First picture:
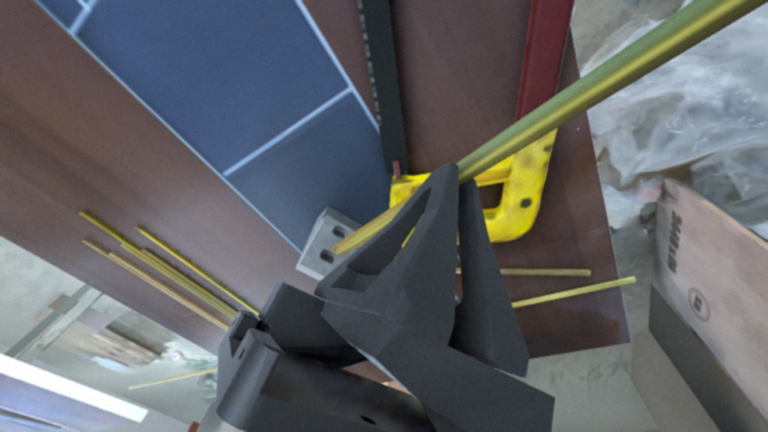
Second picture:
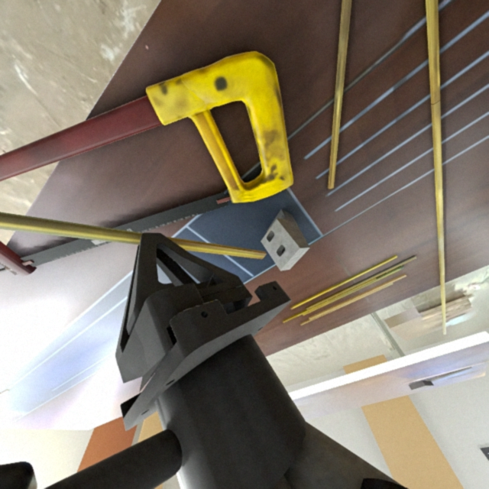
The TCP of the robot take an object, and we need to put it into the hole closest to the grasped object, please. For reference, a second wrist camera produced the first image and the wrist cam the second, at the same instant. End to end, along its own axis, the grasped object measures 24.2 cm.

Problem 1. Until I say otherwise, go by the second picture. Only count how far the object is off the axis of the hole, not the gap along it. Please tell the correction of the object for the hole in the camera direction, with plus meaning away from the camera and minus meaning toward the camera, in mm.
+2.3 mm
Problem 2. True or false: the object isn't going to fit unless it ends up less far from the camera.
False
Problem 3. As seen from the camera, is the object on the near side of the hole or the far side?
near
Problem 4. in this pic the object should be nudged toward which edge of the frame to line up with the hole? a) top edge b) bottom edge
a
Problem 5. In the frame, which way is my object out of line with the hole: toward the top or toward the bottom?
bottom
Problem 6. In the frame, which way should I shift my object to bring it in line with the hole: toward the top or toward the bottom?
top
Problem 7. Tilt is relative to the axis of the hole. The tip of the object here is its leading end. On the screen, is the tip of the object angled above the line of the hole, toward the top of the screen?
No
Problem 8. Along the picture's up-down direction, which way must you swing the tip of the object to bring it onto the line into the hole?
Upward
